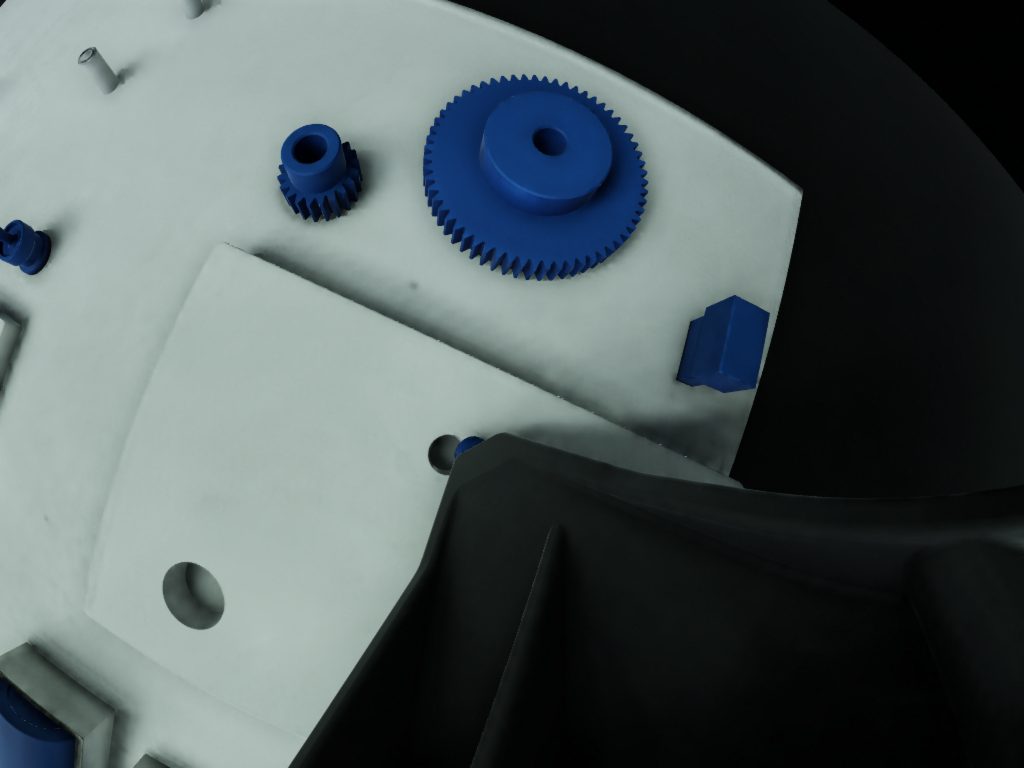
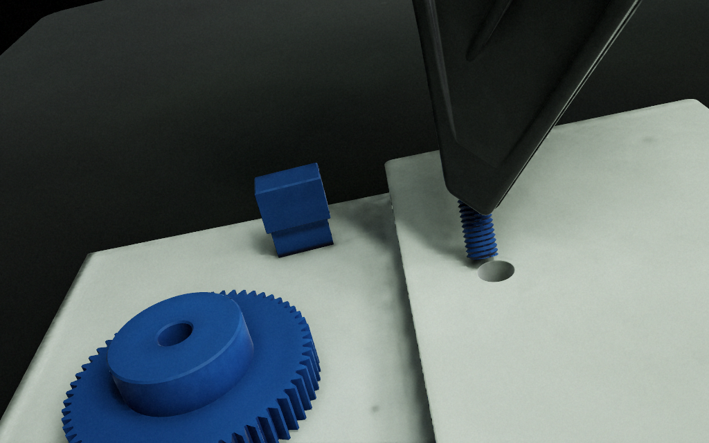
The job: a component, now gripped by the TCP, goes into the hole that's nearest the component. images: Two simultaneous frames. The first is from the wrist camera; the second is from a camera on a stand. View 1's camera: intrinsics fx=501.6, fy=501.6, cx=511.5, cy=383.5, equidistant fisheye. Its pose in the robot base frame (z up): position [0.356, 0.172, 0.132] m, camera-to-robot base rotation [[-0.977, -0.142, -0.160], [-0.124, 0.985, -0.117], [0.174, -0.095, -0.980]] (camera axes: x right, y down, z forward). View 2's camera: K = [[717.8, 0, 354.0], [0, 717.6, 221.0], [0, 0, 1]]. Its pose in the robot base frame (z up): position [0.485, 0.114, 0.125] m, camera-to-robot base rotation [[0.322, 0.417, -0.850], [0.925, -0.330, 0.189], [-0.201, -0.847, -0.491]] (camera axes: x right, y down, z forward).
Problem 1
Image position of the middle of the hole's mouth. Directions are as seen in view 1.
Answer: (448, 454)
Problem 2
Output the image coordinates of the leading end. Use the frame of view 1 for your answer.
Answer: (470, 453)
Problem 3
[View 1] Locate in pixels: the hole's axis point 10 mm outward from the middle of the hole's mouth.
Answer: (451, 457)
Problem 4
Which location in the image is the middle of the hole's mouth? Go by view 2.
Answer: (495, 270)
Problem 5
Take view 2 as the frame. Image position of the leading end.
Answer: (482, 256)
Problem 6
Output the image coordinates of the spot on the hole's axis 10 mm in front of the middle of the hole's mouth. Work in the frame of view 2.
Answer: (491, 237)
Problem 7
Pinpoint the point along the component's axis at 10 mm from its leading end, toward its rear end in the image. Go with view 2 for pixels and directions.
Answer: (476, 217)
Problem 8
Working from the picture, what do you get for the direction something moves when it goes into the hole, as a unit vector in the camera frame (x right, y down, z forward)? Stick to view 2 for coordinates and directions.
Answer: [0.20, 0.85, 0.49]
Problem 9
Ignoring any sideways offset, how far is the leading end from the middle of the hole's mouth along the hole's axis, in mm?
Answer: 2.3 mm
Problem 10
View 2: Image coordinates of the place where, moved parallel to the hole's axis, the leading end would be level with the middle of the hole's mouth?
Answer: (483, 263)
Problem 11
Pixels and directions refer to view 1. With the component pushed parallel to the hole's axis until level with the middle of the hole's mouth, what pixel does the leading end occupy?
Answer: (469, 453)
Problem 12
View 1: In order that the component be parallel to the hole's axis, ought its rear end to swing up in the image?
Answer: Yes
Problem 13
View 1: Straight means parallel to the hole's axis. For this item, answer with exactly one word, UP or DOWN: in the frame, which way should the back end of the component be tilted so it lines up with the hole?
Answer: UP
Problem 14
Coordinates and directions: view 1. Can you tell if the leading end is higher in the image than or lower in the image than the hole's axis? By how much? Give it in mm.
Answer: Higher, 0.4 mm
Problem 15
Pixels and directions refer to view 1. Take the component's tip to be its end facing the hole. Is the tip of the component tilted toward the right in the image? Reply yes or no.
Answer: no
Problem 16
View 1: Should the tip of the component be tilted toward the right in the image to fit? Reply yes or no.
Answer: yes
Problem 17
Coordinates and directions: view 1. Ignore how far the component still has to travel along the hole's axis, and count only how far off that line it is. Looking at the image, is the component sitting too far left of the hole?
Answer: No
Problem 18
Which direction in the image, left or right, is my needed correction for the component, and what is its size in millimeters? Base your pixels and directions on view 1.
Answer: Left, 4.5 mm
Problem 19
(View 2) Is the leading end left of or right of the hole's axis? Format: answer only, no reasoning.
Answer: Left
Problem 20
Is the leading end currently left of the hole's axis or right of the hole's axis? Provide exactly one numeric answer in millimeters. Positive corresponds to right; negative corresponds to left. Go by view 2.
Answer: -2.7
